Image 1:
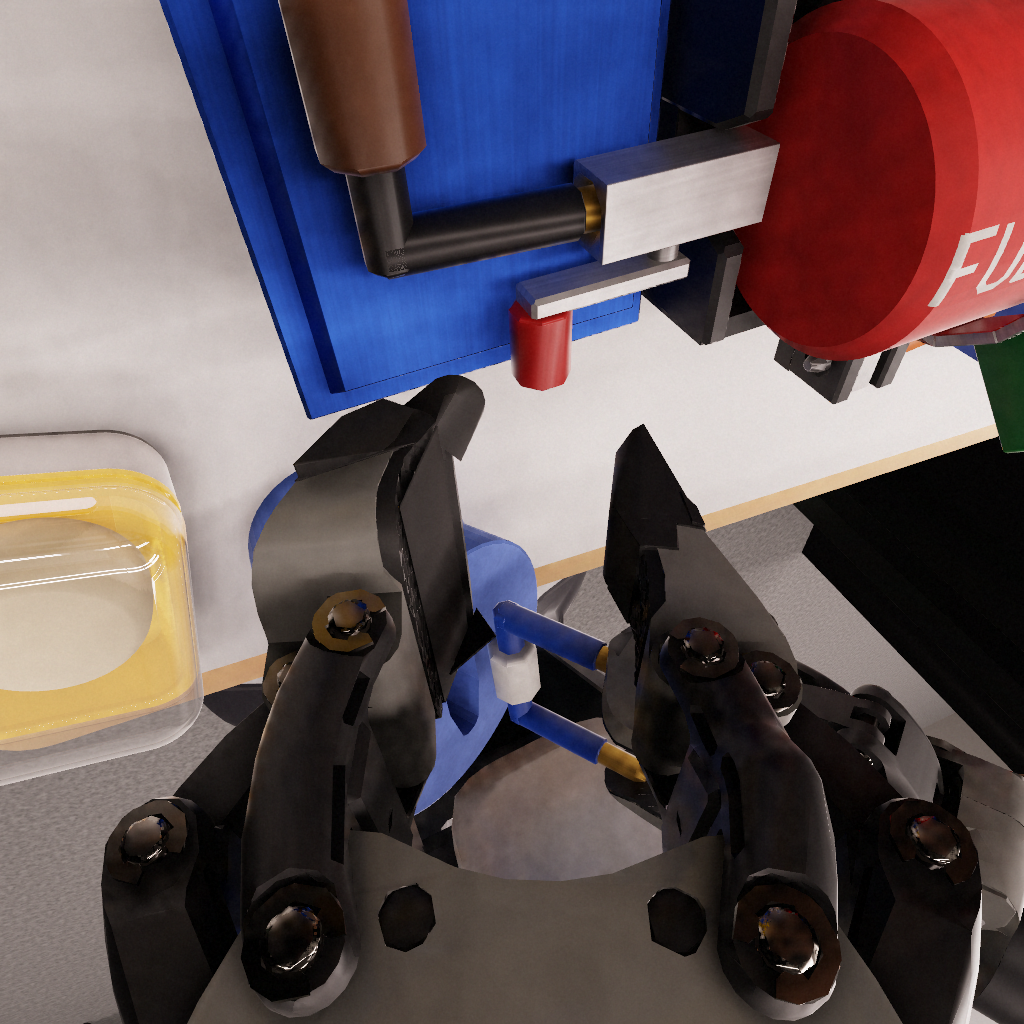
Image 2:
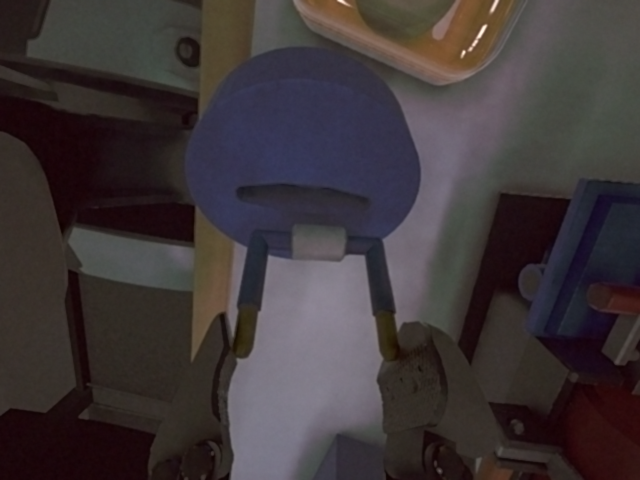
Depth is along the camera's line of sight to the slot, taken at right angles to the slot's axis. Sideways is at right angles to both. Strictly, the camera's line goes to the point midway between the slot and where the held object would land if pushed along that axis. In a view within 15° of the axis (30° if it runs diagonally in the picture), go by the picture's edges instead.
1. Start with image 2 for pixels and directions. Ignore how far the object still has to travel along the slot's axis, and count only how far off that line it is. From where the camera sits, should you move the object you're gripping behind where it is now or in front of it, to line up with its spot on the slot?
In front
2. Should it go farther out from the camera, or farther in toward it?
Farther in toward the camera, 11.8 mm.
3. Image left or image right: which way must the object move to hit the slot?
Image left
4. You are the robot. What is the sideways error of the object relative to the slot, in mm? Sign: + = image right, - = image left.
+7.8 mm
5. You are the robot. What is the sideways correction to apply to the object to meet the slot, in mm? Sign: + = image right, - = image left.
-7.8 mm
